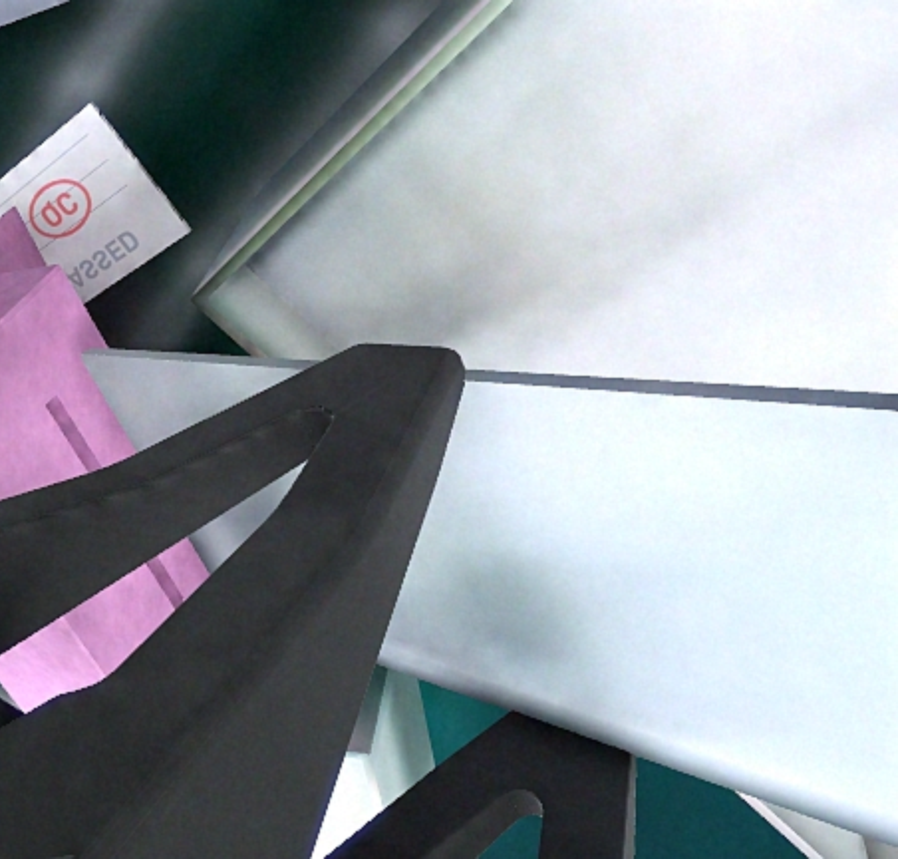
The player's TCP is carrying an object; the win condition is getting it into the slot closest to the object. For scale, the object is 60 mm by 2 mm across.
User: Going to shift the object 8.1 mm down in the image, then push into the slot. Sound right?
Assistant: Not yet. Swing the object's rear end 6 degrees up in the image and 7 degrees farther from the camera, pivoting on its leading end. Then make that move, and push it straight in.
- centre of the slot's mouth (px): [135, 533]
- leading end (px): [164, 489]
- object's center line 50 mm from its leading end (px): [394, 542]
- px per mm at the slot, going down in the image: 5.7
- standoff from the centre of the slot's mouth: 6.0 mm
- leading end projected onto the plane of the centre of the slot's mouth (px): [140, 488]
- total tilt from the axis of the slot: 10 degrees
